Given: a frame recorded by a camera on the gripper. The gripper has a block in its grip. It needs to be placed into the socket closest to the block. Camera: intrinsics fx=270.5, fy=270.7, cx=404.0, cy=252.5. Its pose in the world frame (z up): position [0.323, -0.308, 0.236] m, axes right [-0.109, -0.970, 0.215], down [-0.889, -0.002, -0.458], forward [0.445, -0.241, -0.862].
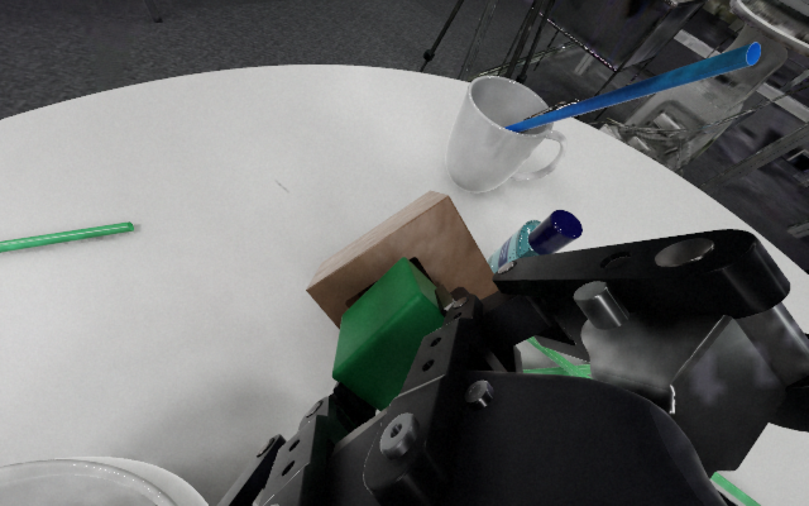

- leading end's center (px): [402, 312]
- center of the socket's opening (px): [402, 310]
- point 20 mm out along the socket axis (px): [406, 328]
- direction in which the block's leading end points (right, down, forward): [-0.13, -0.28, 0.95]
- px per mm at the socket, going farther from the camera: 1.5
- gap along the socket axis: 7 mm
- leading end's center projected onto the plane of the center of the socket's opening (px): [401, 306]
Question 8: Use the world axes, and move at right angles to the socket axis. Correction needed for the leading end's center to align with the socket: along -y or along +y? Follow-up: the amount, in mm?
1 mm -y
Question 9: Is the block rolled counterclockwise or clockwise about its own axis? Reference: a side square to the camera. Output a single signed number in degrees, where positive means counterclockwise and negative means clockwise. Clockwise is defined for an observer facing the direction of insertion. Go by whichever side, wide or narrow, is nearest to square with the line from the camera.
31
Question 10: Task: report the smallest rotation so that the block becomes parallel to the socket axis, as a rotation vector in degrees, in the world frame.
[-1, 0, -1]
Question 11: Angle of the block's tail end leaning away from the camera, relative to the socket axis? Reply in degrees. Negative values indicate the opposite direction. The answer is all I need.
1
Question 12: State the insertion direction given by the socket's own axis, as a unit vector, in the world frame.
[0.68, -0.12, -0.72]
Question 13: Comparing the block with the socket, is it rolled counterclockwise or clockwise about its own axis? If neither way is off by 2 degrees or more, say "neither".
counterclockwise
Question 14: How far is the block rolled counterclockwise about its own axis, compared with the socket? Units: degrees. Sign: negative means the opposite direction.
11
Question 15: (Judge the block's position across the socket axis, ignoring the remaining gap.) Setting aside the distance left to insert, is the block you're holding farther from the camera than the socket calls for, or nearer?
Nearer
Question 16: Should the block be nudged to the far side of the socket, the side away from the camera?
Yes
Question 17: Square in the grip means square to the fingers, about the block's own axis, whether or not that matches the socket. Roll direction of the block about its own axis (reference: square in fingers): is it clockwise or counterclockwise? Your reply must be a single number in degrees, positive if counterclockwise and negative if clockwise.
7
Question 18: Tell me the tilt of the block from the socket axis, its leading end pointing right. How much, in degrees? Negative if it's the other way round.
-1
